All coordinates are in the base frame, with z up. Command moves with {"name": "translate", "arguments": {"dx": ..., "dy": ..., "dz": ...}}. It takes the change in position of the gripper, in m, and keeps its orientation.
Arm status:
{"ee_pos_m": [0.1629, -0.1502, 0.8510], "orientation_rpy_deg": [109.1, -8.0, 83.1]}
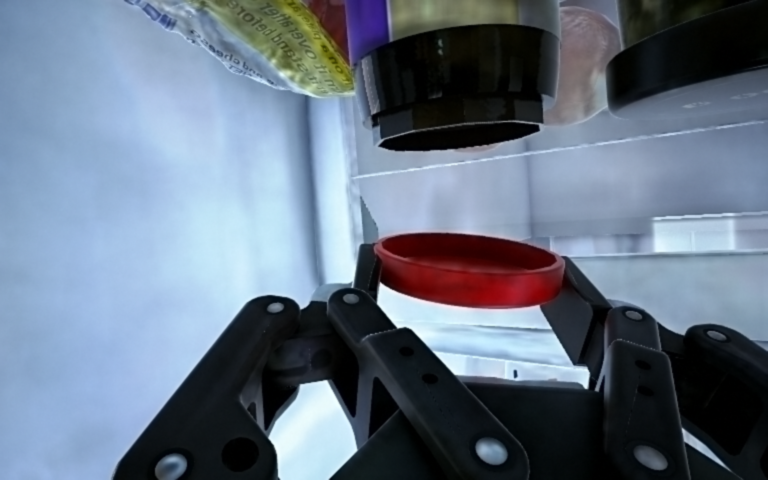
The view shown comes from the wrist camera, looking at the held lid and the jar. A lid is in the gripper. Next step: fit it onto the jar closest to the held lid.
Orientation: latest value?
[109.1, -8.0, 83.1]
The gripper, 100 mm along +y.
{"name": "translate", "arguments": {"dx": 0.0000, "dy": 0.1000, "dz": 0.0000}}
